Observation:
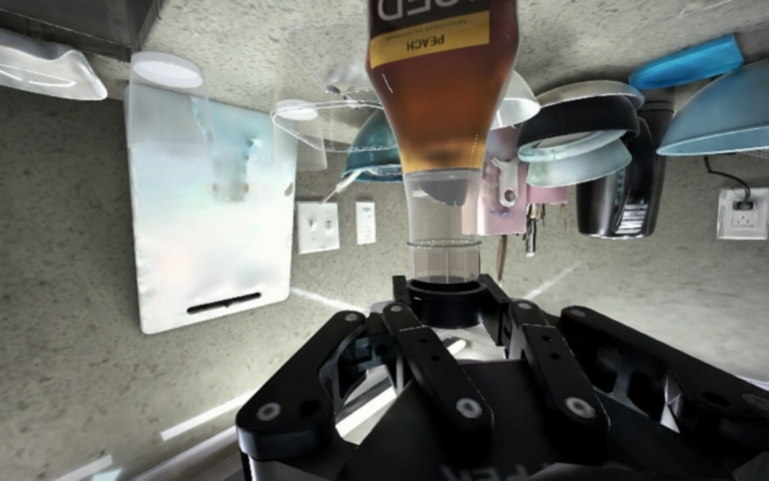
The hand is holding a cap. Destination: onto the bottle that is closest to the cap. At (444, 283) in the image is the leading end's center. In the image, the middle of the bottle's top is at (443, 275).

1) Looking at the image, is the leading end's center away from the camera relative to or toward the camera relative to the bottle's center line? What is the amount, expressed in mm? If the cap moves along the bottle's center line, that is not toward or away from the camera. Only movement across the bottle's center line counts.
Unclear from this view: somewhere between 11.0 mm toward and 0.0 mm. I'd look again from closer, or from another side.
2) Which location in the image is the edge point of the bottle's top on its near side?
(443, 283)
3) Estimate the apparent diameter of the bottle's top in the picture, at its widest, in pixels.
68
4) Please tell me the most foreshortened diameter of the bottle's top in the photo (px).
14
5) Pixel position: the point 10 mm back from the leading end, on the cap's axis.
(444, 302)
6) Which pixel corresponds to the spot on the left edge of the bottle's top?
(410, 275)
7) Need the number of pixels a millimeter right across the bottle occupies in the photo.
1.9
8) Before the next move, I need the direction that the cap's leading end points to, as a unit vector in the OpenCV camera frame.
[-0.02, -1.00, -0.09]
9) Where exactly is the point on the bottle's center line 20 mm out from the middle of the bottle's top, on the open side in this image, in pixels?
(444, 312)
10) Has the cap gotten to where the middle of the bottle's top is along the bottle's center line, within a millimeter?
no
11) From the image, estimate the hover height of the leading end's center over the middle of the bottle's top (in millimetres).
3.1
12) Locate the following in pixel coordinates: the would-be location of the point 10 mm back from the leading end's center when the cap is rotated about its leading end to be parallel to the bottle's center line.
(444, 302)
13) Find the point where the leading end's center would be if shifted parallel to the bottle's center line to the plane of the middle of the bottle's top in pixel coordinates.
(444, 277)
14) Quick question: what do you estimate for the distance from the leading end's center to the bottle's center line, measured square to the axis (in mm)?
4.6
